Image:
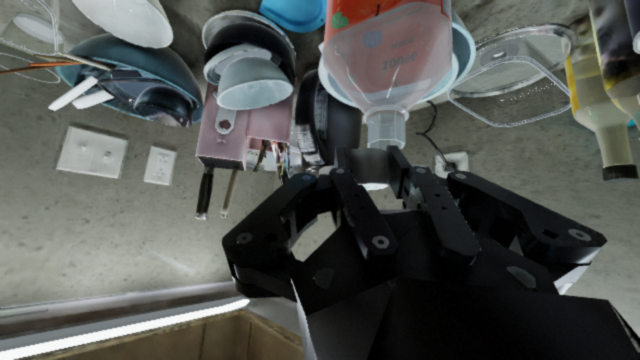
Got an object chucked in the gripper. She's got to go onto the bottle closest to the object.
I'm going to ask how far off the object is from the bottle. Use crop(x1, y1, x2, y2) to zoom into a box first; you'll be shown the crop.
crop(290, 80, 420, 210)
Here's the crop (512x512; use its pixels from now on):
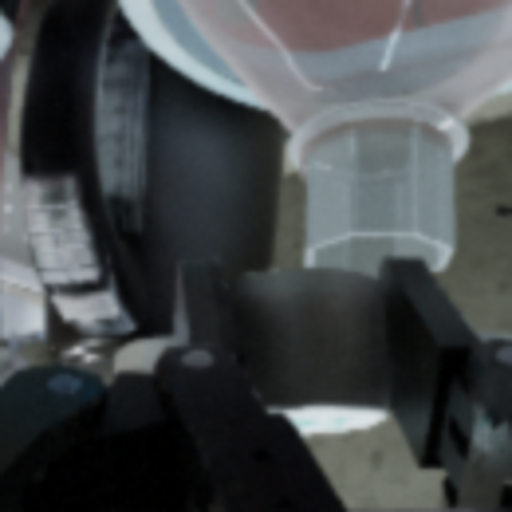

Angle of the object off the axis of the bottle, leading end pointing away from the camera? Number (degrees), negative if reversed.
-1.2

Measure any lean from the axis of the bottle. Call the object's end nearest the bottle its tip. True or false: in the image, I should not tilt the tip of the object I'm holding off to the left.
True

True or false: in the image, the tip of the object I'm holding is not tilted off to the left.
False

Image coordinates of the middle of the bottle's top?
(376, 259)

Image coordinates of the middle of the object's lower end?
(292, 295)

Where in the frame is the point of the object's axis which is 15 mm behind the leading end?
(296, 375)

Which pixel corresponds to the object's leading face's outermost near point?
(289, 266)

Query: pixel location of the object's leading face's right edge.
(384, 289)

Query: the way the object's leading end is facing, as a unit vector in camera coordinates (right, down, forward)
[0.00, -0.98, 0.20]

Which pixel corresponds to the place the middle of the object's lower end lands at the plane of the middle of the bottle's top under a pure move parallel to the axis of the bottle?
(294, 259)

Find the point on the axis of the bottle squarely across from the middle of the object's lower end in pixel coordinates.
(375, 296)

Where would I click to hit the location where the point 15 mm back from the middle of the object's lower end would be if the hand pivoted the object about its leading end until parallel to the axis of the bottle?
(289, 375)
